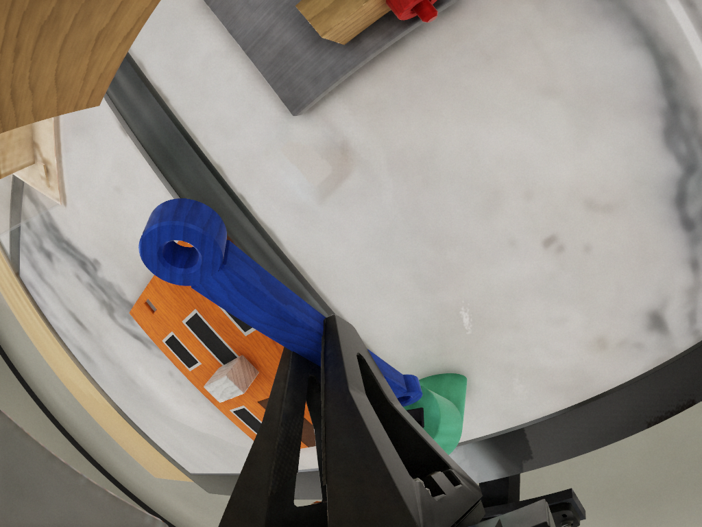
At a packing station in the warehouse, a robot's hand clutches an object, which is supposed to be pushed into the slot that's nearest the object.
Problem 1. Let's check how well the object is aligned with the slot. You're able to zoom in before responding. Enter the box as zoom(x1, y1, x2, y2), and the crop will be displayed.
zoom(380, 340, 490, 450)
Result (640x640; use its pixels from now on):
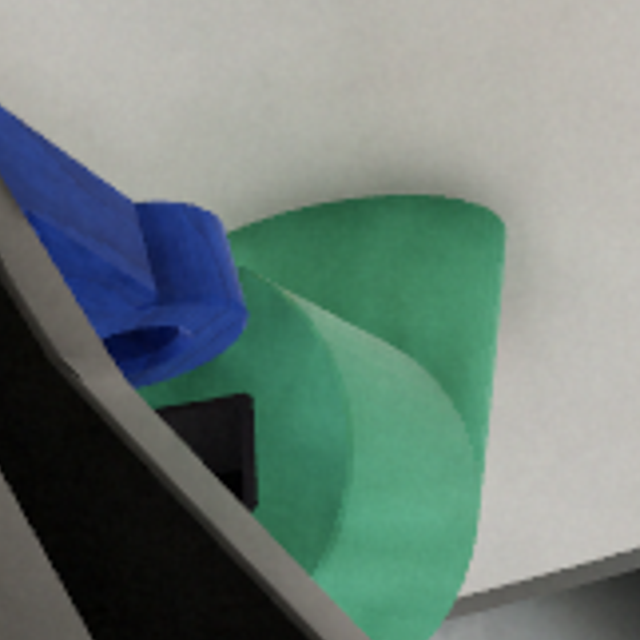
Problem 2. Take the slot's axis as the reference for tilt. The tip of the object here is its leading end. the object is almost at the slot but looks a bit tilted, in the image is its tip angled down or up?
its tip is angled down.
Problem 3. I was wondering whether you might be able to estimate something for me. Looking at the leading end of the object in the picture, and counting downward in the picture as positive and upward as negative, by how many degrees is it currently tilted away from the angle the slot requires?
+2°
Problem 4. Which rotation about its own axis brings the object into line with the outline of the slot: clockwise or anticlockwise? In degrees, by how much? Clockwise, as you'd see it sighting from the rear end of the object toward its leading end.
clockwise, 12°
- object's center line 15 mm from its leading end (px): (98, 291)
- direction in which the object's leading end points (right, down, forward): [0.51, 0.54, 0.67]
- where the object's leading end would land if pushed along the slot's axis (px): (210, 352)
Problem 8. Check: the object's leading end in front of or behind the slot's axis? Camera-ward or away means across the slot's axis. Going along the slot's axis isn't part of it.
in front
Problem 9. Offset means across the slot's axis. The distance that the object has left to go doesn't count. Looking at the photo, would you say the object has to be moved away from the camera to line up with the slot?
Yes
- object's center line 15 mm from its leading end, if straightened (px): (83, 293)
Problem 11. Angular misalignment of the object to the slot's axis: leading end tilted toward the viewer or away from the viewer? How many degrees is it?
away, 5°
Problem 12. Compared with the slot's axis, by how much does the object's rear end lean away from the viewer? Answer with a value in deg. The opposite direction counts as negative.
-5
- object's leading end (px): (163, 330)
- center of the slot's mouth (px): (136, 470)
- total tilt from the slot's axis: 5°
